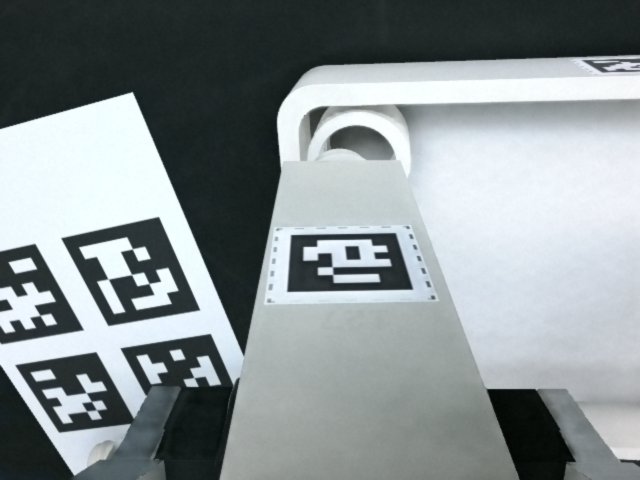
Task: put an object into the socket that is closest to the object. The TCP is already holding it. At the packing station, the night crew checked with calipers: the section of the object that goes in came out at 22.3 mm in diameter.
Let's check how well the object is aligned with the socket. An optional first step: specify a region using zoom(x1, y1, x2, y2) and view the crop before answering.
zoom(180, 50, 450, 320)
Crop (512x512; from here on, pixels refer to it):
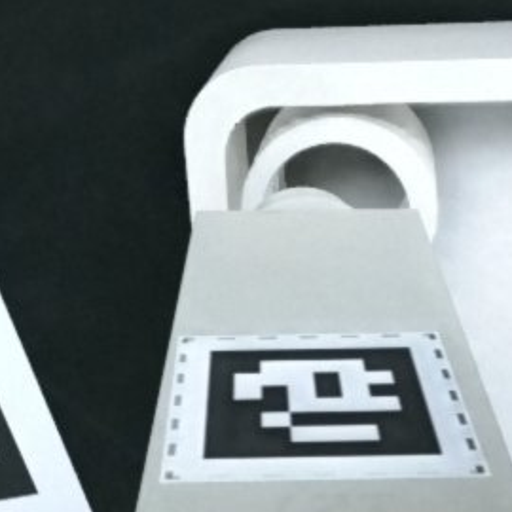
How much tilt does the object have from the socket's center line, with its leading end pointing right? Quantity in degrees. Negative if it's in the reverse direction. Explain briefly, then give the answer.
Leading end at (301, 244)
50 mm back along its center line: (311, 394)
If it were straight, that would be at (265, 396)
The difference has a component of 44.9 px right
At about 8.31 px/mm, that's 44.9 / 8.31 = 5.4 mm
Its rear end leans asin(5.4 / 50) = 6° that way, so its leading end points left
Answer: -6
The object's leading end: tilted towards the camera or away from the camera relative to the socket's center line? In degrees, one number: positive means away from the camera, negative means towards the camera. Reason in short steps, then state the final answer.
If it were straight, the object would be seen about 22° from end-on
It's seen about 21° from end-on
Its rear end leans 22 - 21 = 1° towards the camera, so its leading end points away from the camera
Answer: 1
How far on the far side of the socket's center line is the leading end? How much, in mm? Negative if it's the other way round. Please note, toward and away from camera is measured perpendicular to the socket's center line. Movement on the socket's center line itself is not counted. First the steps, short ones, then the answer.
Leading end at (301, 244), socket at (335, 214)
Gap along the axis ≈ 6.1 mm
Pushed straight in, it lands at (305, 231)
Its miss has a component of 21.8 px away from the camera
Scale that way ≈ 5.66 px/mm
Offset = 21.8 / 5.66 = 3.9 mm
Answer: 3.9
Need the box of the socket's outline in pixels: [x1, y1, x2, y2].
[263, 143, 408, 281]
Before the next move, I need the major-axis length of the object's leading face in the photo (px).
124
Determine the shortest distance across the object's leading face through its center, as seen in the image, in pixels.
115
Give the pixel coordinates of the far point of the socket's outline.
(321, 281)
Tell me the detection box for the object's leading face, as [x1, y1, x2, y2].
[240, 184, 363, 301]
